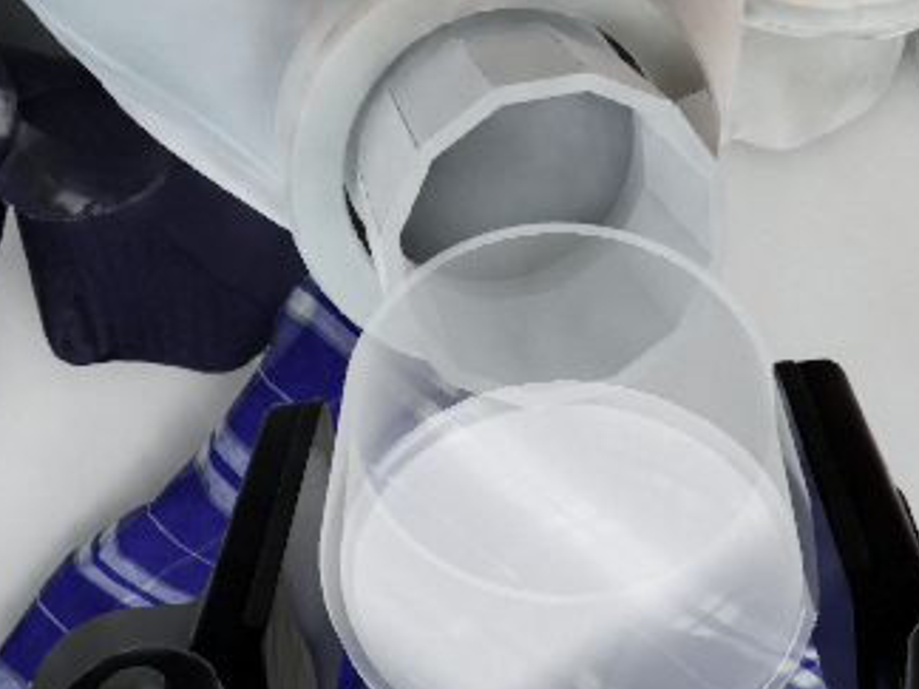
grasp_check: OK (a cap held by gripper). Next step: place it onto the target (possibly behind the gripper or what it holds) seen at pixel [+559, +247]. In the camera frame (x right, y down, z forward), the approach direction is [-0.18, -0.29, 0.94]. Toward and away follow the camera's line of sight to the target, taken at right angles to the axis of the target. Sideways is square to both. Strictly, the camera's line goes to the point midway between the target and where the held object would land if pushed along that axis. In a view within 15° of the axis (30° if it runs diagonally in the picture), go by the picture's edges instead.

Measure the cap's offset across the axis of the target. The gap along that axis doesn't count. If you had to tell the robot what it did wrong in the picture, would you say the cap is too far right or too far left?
I'd say it's too far left.

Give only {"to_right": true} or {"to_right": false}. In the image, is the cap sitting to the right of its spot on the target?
{"to_right": false}

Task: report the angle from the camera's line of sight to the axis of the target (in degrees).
28°

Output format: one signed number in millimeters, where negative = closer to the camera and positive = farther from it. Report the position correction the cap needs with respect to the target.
-11.8

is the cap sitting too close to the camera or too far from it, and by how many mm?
too far from the camera, 11.8 mm

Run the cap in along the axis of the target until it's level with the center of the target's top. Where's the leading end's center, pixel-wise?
[533, 368]

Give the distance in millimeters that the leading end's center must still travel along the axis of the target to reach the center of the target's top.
11.8 mm

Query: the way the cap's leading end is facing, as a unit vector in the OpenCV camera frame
[0.05, -0.33, 0.94]

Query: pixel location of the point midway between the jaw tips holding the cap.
[562, 458]

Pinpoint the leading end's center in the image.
[560, 422]

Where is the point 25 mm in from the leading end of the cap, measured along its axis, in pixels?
[566, 583]

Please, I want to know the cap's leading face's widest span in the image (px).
438 px

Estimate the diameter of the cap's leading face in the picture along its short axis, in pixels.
379 px

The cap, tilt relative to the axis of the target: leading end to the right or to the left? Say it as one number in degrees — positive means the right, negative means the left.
13

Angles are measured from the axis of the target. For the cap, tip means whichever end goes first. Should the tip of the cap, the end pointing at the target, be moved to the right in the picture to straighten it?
No

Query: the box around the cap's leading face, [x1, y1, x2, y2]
[343, 221, 780, 602]

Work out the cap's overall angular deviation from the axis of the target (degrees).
14°
